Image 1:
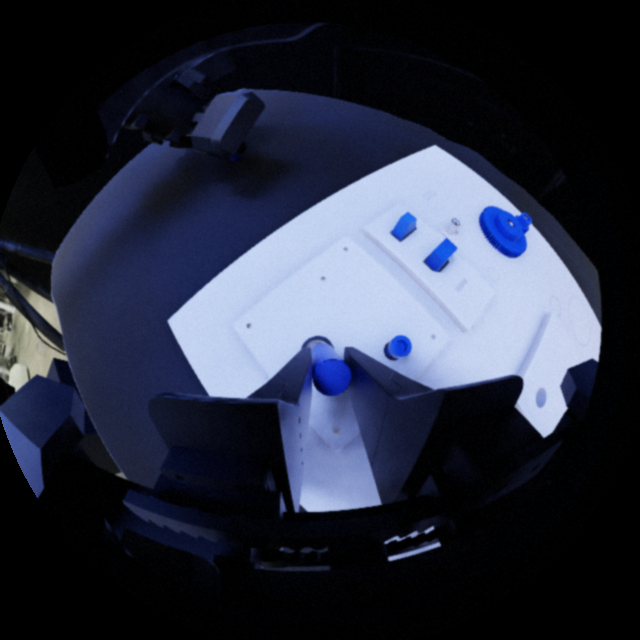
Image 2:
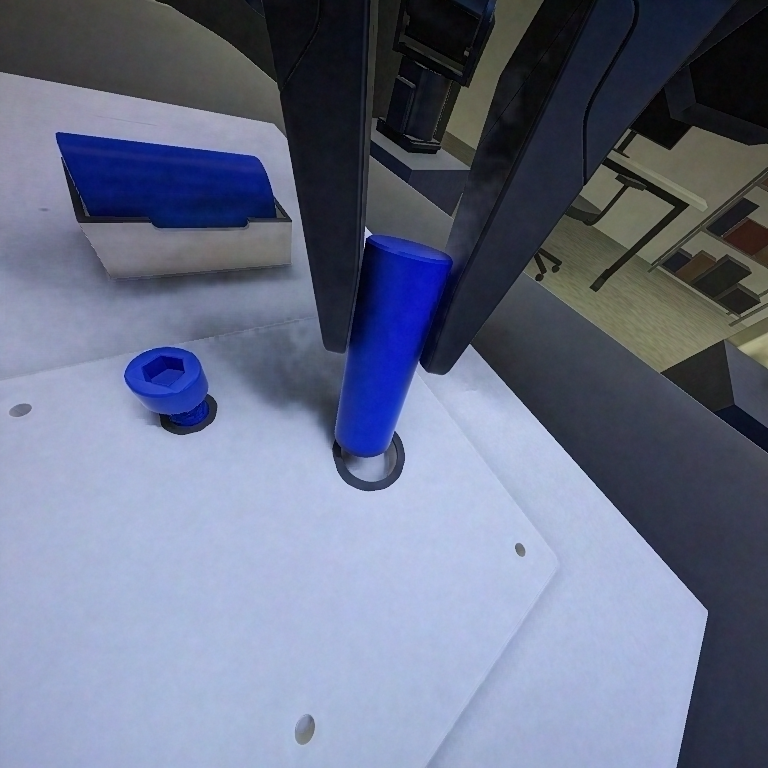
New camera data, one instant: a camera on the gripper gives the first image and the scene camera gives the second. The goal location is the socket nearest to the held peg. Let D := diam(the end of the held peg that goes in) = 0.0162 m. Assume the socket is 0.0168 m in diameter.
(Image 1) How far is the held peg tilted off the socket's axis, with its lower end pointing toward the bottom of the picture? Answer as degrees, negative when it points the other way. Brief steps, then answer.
Lower end at (323, 356)
30 mm back along its center line: (327, 367)
If it were straight, that would be at (321, 348)
The difference has a component of 18.5 px toward the bottom of the picture
At about 2.01 px/mm, that's 18.5 / 2.01 = 9.2 mm
Its top leans asin(9.2 / 30) = 18° that way, so its lower end points toward the top of the picture
Answer: -18
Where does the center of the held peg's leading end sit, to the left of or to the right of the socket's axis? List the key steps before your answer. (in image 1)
Lower end at (323, 356), socket at (317, 352)
Gap along the axis ≈ 3.8 mm
Pushed straight in, it lands at (323, 356)
Its miss has a component of 5.7 px to the right
Scale that way ≈ 1.57 px/mm
Offset = 5.7 / 1.57 = 3.6 mm
Answer: right
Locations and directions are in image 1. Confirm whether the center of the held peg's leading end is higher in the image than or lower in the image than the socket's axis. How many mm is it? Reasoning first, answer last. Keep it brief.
Lower end at (323, 356), socket at (317, 352)
Gap along the axis ≈ 3.8 mm
Pushed straight in, it lands at (323, 356)
Its miss has a component of 4.0 px toward the bottom of the picture
Scale that way ≈ 1.55 px/mm
Offset = 4.0 / 1.55 = 2.6 mm
Answer: lower, 2.6 mm
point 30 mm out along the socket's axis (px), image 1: (314, 344)
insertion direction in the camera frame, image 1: [0.04, 0.28, 0.96]
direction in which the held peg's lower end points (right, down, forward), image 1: [-0.06, -0.02, 1.00]
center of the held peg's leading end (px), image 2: (362, 435)
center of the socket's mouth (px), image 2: (370, 451)
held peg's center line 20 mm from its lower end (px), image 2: (377, 380)
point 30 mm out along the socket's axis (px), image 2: (407, 400)
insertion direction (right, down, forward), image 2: [-0.30, 0.55, 0.78]
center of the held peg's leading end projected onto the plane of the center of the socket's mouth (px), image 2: (359, 440)
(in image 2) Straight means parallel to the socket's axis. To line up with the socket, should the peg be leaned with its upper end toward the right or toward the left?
Its upper end should be leaned toward the right.
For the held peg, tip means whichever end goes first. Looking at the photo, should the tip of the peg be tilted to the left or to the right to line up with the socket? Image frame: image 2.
To the left.
